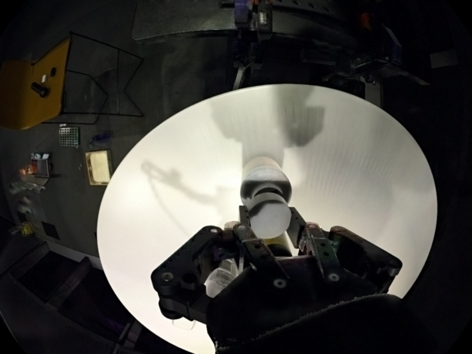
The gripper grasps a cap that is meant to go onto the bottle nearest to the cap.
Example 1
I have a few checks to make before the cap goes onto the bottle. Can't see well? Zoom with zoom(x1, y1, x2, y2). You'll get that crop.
zoom(210, 160, 310, 260)
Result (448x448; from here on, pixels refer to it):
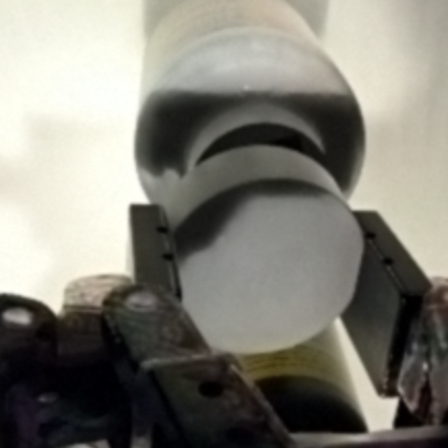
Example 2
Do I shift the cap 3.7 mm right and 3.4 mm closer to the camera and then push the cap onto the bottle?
Not yet. Swing the cap's tail end 4° left and 4° closer to the camera, pivoting on its leading end. Then make that move, and slide it straight on.
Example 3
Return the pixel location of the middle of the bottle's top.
[261, 191]
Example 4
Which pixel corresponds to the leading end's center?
[252, 234]
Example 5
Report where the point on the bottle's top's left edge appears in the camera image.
[189, 207]
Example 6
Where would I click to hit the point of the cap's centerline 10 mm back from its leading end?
[261, 260]
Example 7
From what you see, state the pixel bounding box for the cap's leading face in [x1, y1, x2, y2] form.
[155, 145, 345, 313]
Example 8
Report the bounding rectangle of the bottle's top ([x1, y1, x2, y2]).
[188, 122, 332, 255]
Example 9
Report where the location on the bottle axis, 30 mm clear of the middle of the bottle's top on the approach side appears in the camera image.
[277, 259]
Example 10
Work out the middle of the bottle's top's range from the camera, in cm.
18.0 cm
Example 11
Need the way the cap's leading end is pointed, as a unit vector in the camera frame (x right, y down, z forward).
[-0.03, -0.33, 0.94]
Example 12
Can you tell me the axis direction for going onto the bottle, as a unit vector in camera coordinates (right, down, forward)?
[0.06, -0.28, 0.96]
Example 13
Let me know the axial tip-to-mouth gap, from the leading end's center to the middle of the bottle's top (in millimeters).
11.9
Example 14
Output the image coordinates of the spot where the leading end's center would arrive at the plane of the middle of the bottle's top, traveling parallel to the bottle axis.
[247, 209]
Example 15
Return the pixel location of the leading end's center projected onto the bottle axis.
[267, 215]
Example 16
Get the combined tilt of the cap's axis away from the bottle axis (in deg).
6
